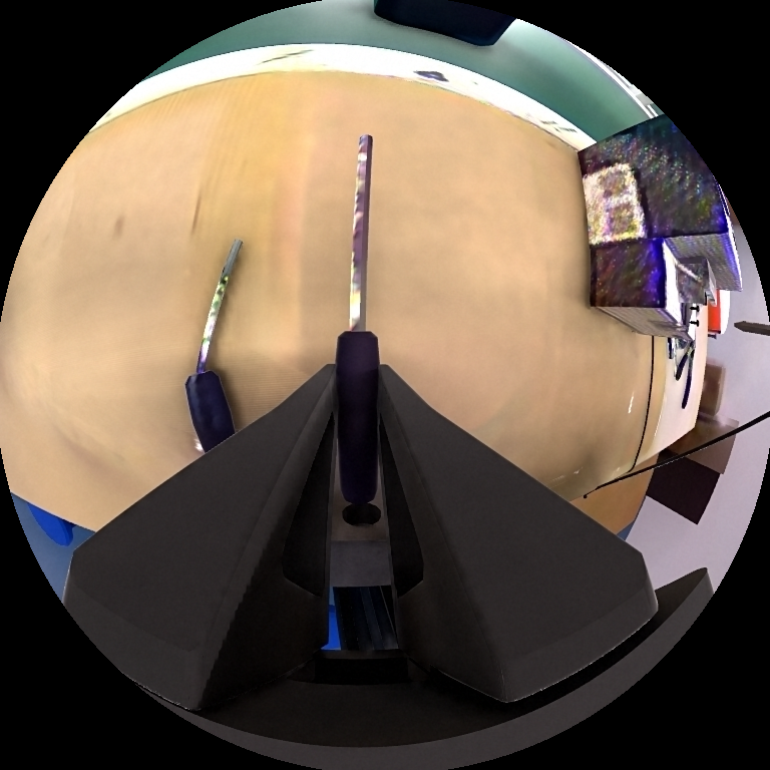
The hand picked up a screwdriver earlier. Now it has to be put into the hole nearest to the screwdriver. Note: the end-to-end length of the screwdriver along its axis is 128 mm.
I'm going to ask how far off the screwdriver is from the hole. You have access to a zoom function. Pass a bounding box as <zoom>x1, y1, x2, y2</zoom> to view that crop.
<zoom>260, 360, 470, 570</zoom>
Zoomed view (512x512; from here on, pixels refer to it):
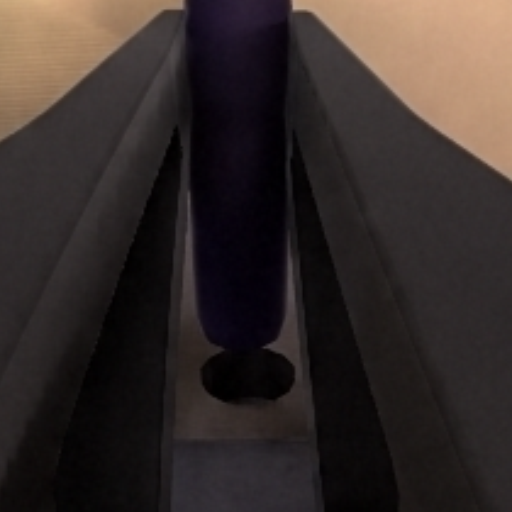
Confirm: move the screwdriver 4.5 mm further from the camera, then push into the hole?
Yes. It's already straight, so go ahead.
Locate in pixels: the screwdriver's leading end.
(242, 333)
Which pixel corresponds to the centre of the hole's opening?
(247, 374)
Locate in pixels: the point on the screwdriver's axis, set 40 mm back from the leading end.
(237, 60)
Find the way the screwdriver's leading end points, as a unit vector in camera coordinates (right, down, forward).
[-0.02, 0.98, 0.18]
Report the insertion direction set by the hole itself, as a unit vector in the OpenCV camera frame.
[-0.01, 0.98, 0.20]
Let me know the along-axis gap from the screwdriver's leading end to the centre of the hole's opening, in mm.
11.4 mm
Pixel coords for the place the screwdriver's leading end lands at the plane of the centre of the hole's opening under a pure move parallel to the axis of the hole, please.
(244, 392)
